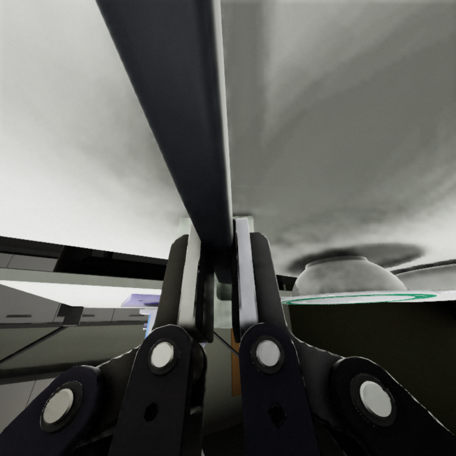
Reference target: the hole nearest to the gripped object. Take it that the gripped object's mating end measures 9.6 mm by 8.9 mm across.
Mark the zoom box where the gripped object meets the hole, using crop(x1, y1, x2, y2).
crop(170, 240, 270, 340)
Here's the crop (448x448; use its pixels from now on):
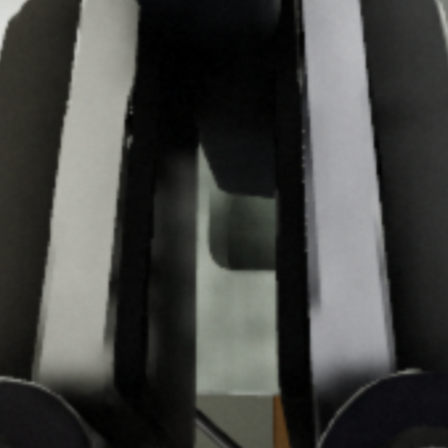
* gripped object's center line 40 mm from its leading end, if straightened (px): (207, 59)
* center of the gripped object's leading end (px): (255, 163)
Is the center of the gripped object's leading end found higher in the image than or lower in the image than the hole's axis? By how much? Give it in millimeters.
higher, 5 mm
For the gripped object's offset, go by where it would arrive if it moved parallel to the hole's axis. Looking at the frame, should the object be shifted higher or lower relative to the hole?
Lower
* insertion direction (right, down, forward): [0.09, 0.44, 0.89]
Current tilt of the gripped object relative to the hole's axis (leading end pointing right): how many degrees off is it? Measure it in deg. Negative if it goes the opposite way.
-1
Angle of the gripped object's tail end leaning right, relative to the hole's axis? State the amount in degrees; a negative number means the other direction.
1
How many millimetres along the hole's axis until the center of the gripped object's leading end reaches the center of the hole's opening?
Can't tell exactly from nearly end-on: probably 8 to 20 mm. A look from the side would settle it.
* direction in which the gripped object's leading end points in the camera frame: [0.07, 0.53, 0.85]
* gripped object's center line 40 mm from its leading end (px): (219, 14)
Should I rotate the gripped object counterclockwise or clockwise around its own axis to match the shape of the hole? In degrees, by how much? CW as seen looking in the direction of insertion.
counterclockwise, 5 deg
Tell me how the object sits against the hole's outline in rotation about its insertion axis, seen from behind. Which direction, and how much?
Clockwise, 5 degrees
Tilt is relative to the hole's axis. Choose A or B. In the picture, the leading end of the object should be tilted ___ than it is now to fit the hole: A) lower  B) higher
B
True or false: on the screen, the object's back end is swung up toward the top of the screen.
True
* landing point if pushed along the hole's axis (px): (262, 177)
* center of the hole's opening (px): (260, 217)
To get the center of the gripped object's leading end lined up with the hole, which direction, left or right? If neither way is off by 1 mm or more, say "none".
none
